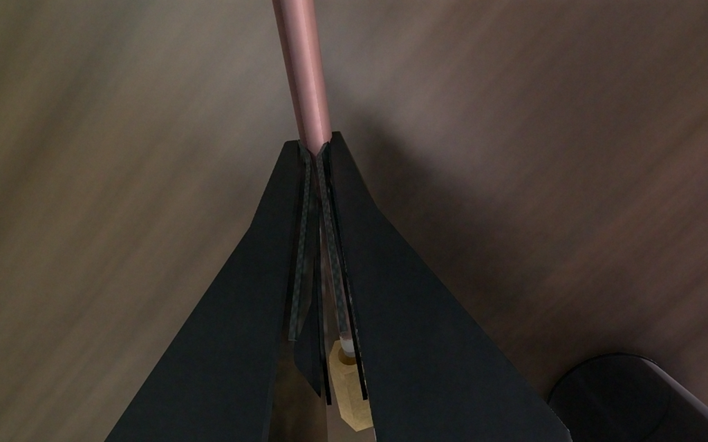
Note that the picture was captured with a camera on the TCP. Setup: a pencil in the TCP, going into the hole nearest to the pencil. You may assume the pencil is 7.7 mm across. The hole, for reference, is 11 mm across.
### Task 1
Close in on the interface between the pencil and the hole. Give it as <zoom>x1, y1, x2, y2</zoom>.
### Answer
<zoom>300, 270, 400, 370</zoom>
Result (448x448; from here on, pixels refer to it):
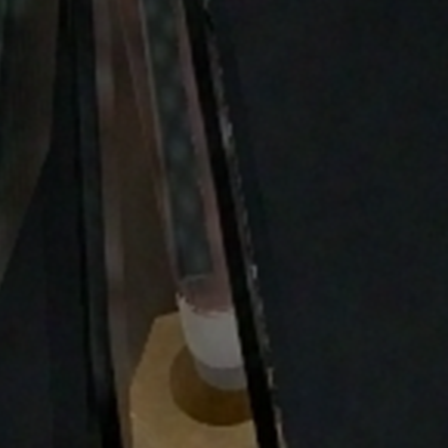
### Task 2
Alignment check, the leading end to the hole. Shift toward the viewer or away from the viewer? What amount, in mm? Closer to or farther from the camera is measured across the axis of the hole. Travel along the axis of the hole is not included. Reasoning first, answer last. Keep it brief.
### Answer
Leading end at (231, 360), hole at (226, 375)
Gap along the axis ≈ 2.5 mm
Pushed straight in, it lands at (234, 376)
Its miss has a component of 2.6 px toward the viewer
Scale that way ≈ 9.0 px/mm
Offset = 2.6 / 9.0 = 0.3 mm
Final answer: 0.3 mm away
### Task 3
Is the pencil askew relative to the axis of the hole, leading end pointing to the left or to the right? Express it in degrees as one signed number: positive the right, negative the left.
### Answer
0
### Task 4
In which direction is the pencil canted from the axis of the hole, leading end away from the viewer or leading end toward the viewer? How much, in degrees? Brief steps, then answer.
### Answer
Leading end at (231, 360)
30 mm back along its center line: (202, 185)
If it were straight, that would be at (191, 141)
The difference has a component of 42.2 px toward the viewer
At about 9.14 px/mm, that's 42.2 / 9.14 = 4.6 mm
Its back end leans asin(4.6 / 30) = 9° that way, so its leading end points away from the viewer
Final answer: 9 deg away
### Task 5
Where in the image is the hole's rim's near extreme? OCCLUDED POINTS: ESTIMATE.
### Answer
(236, 425)
